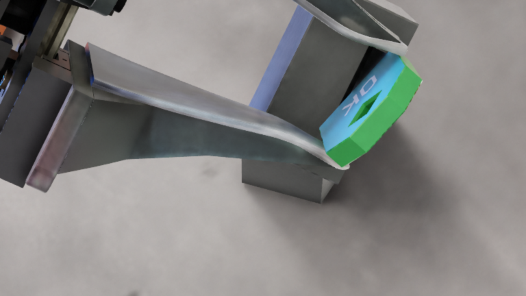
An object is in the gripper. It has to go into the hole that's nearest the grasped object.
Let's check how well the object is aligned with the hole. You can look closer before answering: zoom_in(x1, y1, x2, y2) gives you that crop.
zoom_in(210, 0, 470, 260)
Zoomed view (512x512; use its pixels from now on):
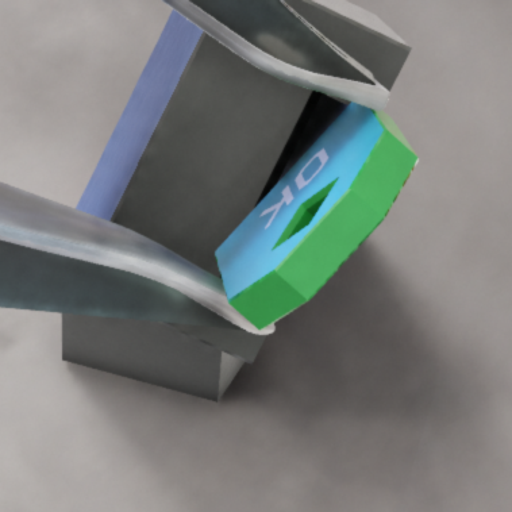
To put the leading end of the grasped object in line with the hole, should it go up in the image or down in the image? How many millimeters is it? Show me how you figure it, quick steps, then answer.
Leading end at (303, 186), hole at (287, 194)
Gap along the axis ≈ 28.2 mm
Pushed straight in, it lands at (273, 145)
Its miss has a component of 49.2 px up in the image
Scale that way ≈ 6.73 px/mm
Offset = 49.2 / 6.73 = 7.3 mm
So: down, 7.3 mm
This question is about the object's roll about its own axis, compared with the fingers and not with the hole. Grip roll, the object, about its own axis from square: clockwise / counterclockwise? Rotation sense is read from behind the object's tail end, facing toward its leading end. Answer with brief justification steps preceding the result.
Across its leading end, its midline runs from (229, 267) to (377, 105)
Square in the fingers, that would run from (253, 282) to (353, 89)
So it's rolled about 15° clockwise
So: clockwise
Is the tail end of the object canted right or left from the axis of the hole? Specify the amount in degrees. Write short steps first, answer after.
Leading end at (303, 186)
30 mm back along its center line: (322, 229)
If it were straight, that would be at (339, 236)
The difference has a component of 17.2 px left
At about 7.74 px/mm, that's 17.2 / 7.74 = 2.2 mm
Its tail end leans asin(2.2 / 30) = 4° that way, so its leading end points right
So: left, 4°
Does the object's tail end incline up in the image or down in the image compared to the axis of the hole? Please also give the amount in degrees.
up, 2°
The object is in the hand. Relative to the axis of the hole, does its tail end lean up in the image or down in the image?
up
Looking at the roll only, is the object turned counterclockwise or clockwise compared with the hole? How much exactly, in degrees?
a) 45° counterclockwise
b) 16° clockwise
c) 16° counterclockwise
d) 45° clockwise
b
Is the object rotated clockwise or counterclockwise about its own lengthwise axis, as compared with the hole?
clockwise
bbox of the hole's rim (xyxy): [218, 89, 356, 297]
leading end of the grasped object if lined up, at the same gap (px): (317, 238)
